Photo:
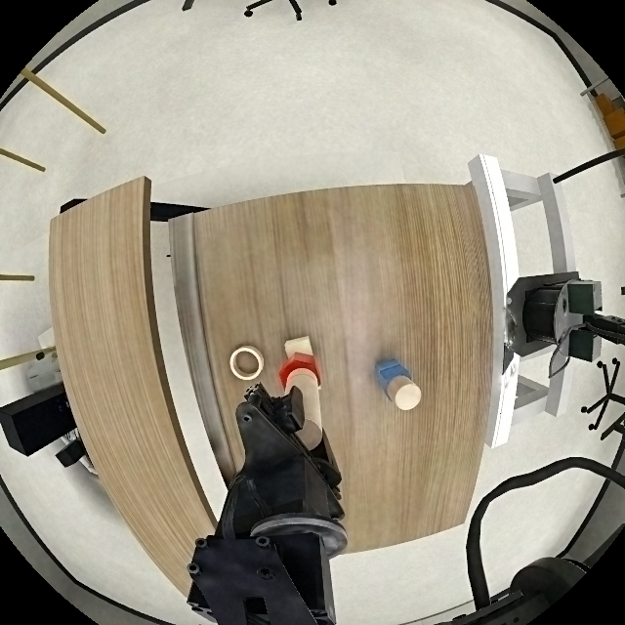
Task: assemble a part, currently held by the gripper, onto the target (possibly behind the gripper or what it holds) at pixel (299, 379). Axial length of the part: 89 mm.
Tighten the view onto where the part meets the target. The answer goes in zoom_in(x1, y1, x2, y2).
zoom_in(240, 340, 350, 450)
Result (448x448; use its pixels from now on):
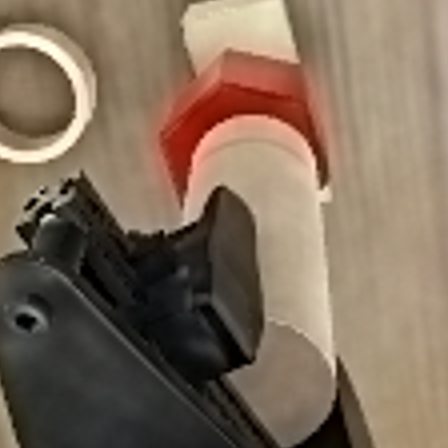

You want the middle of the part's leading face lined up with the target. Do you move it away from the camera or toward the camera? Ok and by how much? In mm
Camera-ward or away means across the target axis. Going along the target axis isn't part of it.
Away, 0.4 mm

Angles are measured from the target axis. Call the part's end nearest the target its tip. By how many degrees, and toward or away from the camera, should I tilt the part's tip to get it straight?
4 degrees, away from the camera.

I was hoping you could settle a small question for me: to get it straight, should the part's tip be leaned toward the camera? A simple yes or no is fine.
No
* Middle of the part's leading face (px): (254, 171)
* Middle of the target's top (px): (244, 162)
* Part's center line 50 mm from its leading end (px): (248, 273)
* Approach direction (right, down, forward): [-0.02, -0.07, 1.00]
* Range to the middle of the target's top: 26.1 cm

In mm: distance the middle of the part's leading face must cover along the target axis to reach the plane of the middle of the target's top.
Unclear at this size: about 0 to 19 mm. A closer look would settle it.
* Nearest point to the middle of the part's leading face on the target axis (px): (243, 172)
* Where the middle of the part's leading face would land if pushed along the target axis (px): (255, 161)
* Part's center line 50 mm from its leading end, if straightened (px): (249, 255)
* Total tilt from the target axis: 4°
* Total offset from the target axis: 2.6 mm
